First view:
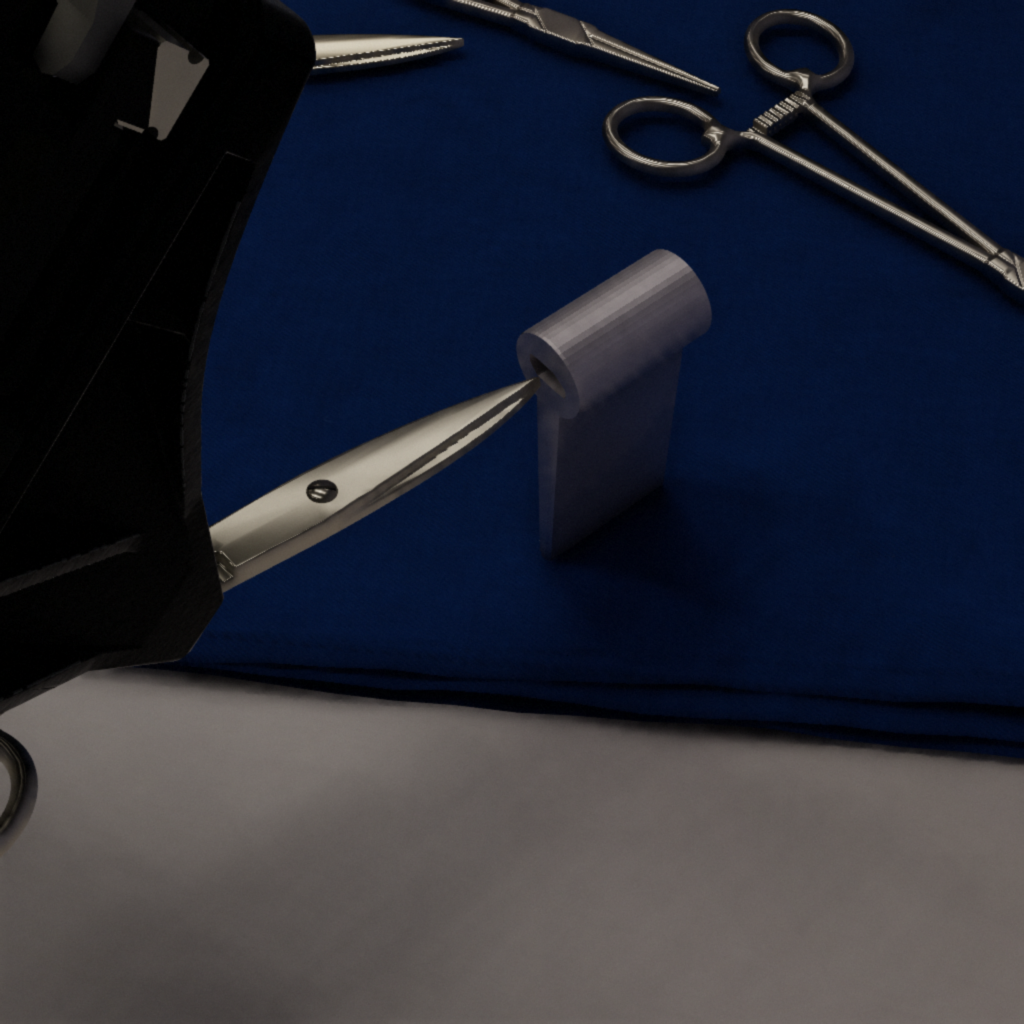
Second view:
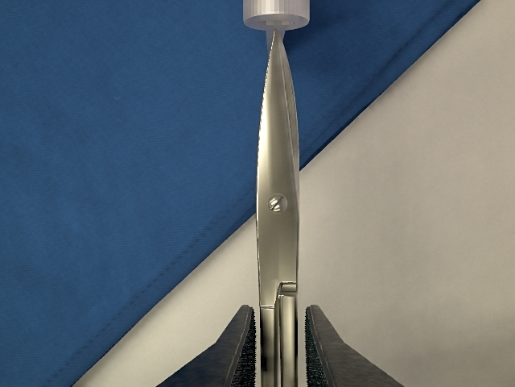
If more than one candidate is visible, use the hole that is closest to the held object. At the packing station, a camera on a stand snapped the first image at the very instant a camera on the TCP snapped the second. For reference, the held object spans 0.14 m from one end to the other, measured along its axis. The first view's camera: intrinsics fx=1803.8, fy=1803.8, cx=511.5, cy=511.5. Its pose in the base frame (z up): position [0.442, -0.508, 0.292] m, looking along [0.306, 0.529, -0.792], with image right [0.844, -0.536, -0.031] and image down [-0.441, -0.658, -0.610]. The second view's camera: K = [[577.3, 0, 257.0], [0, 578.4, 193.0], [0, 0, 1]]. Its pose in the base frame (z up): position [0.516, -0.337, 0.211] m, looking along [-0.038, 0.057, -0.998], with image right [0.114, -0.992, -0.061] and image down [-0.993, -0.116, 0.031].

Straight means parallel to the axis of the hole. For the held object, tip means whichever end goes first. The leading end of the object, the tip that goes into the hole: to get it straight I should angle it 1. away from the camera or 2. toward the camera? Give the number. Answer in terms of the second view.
2
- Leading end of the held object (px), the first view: (540, 381)
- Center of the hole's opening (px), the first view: (547, 376)
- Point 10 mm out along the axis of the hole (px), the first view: (503, 404)
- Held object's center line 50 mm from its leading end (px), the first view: (307, 510)
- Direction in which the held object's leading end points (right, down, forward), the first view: [0.77, -0.45, 0.45]
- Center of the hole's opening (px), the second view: (276, 22)
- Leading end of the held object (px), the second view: (276, 29)
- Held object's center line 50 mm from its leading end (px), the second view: (278, 215)
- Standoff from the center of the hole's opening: 2 mm
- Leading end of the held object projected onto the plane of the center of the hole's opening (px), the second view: (276, 22)
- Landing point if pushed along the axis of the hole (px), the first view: (547, 376)
